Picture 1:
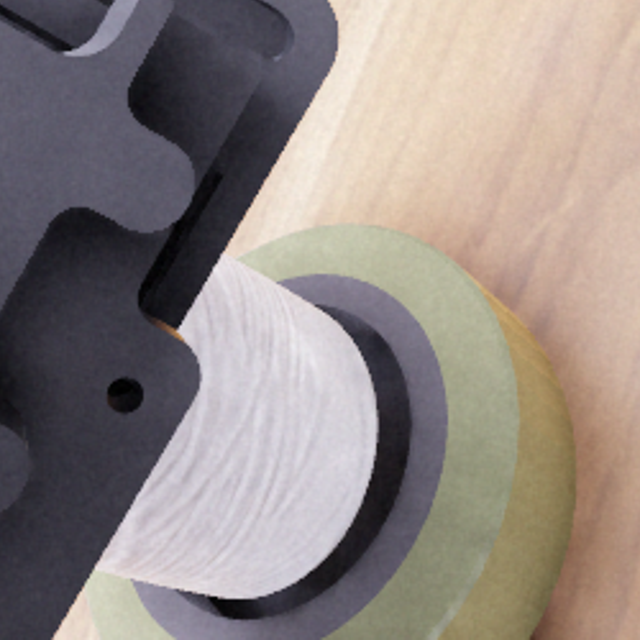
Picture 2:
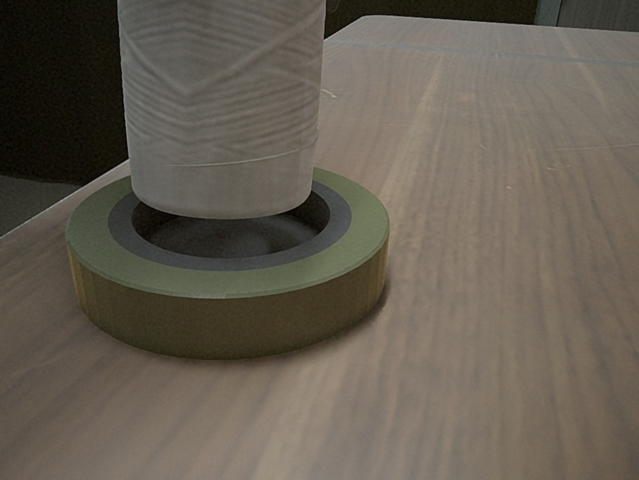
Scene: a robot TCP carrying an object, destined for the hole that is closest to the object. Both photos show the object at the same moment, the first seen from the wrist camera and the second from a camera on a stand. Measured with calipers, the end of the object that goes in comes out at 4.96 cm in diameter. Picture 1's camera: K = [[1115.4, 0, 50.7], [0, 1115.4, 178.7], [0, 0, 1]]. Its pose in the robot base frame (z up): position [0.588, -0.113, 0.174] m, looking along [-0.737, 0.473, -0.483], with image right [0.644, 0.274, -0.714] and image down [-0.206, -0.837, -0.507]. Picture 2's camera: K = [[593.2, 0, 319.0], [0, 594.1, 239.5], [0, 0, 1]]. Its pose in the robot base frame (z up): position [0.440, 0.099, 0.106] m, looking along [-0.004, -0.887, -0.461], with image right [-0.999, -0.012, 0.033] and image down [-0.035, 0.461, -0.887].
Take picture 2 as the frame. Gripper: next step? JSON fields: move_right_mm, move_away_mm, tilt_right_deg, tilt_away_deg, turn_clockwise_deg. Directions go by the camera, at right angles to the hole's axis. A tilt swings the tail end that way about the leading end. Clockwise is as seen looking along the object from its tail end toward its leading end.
{"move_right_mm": 2.4, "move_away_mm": -1.3, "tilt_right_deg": -2, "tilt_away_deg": -7, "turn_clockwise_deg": 0}
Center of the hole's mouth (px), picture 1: (265, 451)
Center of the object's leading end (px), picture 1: (261, 446)
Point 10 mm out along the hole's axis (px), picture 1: (227, 427)
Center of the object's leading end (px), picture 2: (223, 196)
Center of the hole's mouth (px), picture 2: (232, 210)
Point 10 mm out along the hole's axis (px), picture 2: (231, 177)
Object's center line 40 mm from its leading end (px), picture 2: (223, 45)
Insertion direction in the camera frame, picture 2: [-0.03, 0.89, 0.46]
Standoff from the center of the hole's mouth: 4.0 mm
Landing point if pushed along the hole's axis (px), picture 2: (224, 209)
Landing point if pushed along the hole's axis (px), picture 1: (276, 456)
